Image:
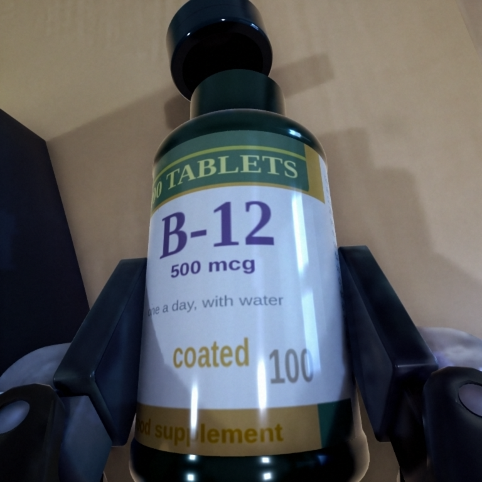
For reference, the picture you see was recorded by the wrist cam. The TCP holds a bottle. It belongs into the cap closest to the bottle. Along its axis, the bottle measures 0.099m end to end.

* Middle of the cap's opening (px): [223, 70]
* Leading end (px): [237, 108]
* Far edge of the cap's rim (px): [231, 100]
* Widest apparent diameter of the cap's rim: 82 px
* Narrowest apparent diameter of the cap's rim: 68 px
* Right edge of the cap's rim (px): [263, 59]
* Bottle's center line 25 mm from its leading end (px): [240, 174]
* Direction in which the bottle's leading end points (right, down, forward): [-0.03, -0.94, 0.34]
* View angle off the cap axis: 42.6 deg
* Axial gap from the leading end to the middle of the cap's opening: 27 mm
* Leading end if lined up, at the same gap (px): [237, 126]
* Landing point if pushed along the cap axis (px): [222, 50]
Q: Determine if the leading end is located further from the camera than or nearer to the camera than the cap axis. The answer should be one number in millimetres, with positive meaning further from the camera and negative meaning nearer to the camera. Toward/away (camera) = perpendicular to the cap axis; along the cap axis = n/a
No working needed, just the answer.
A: -9
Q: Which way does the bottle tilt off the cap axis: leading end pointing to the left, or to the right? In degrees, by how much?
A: 10.0 deg right
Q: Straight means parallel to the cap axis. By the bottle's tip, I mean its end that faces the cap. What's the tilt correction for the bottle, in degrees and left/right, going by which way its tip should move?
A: 10.0° left
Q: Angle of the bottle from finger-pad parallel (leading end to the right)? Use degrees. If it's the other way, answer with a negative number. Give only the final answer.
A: +0.7
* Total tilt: 10.1 deg
